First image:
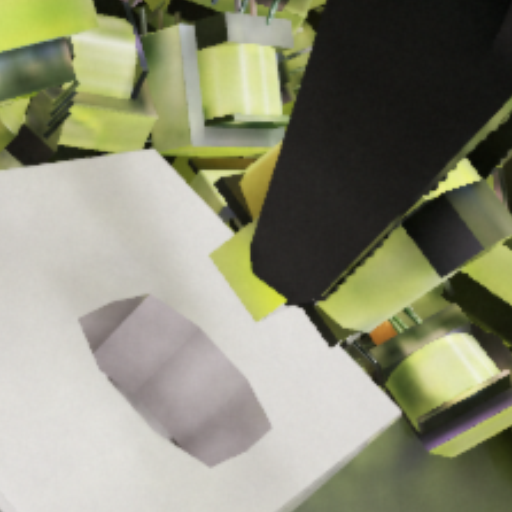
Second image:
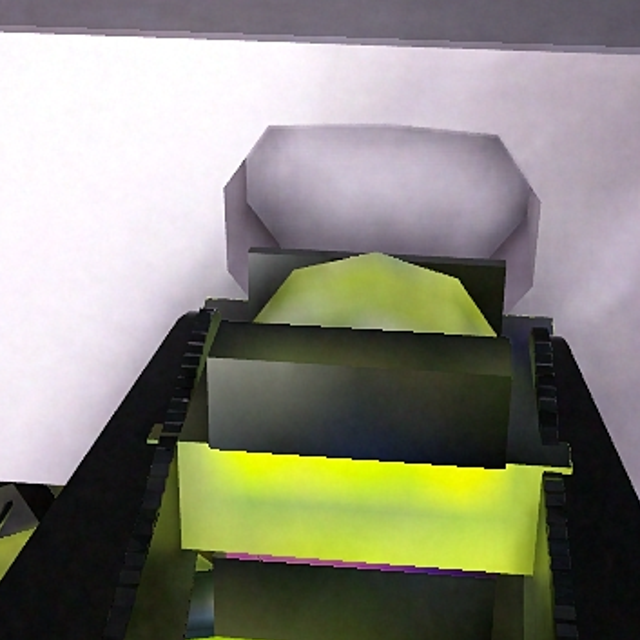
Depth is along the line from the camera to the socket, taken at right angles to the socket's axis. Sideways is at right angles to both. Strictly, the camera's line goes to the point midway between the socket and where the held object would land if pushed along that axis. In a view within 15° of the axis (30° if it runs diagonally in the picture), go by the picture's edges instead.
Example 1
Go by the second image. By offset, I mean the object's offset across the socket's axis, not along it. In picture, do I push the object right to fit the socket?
No
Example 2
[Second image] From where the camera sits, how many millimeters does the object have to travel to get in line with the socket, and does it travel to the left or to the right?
1 mm, to the left
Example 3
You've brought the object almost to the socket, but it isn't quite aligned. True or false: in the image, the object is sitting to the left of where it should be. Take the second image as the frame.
False
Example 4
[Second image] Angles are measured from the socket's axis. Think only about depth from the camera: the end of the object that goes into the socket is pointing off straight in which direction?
Away from the camera
